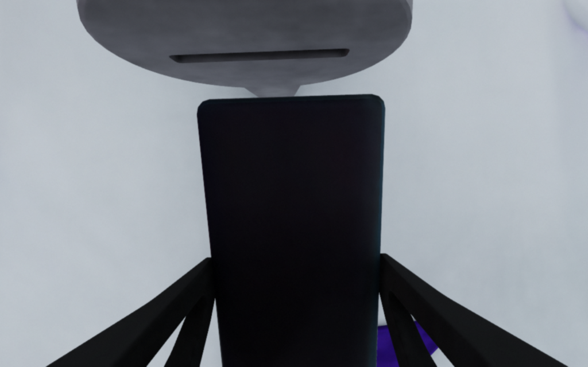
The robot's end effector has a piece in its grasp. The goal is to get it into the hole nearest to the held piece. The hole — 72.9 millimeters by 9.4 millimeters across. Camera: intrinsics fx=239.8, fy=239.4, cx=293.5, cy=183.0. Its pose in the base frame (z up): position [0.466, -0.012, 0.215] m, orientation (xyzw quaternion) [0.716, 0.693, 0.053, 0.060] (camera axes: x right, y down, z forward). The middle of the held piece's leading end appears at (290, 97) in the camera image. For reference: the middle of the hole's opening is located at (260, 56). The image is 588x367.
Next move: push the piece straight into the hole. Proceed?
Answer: No. Shift the piece 11.5 mm left and 10.3 mm away from the camera. Then slide it straight in.
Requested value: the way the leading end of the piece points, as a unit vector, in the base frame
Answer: [-1.00, 0.00, 0.02]
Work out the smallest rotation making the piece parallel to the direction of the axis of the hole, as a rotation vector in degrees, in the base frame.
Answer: [0, -1, 0]
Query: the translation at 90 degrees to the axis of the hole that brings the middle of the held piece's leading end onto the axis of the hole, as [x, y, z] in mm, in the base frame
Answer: [0.0, -12.2, -9.5]
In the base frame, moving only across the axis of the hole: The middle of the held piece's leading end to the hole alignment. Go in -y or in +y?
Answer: -y
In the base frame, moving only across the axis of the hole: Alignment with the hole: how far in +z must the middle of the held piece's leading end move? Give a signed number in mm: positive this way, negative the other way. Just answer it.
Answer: -9.5
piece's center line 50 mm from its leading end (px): (294, 220)
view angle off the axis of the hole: 71°
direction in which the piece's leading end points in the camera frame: [-0.03, -0.98, -0.18]
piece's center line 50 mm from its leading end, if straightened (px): (294, 221)
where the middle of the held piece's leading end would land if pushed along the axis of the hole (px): (288, 45)
